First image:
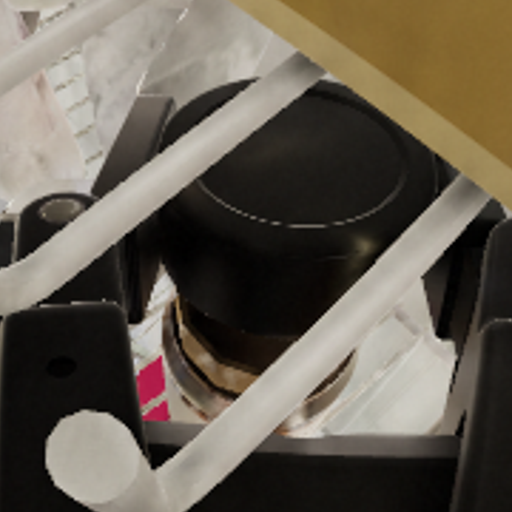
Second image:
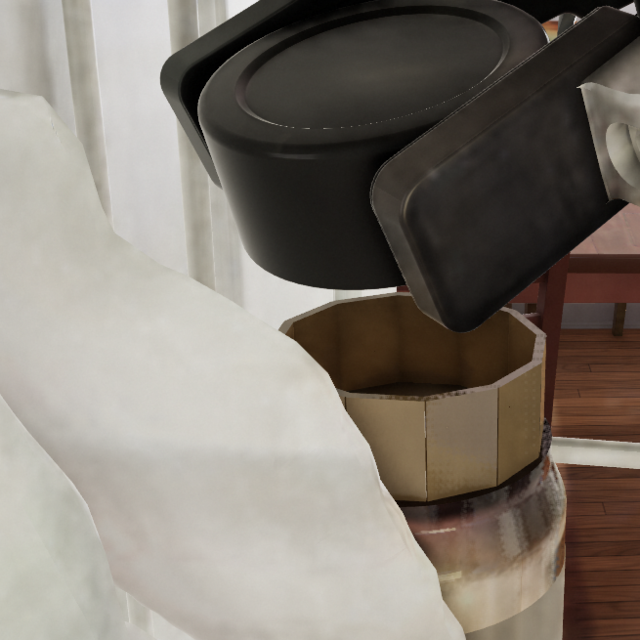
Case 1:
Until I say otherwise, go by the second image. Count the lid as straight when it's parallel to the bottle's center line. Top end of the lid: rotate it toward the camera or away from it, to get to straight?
Away

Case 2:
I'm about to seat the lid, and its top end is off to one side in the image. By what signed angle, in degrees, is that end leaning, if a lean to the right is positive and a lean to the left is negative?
-11.9°

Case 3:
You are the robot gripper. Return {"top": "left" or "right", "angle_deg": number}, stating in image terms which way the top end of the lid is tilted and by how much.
{"top": "left", "angle_deg": 11.9}
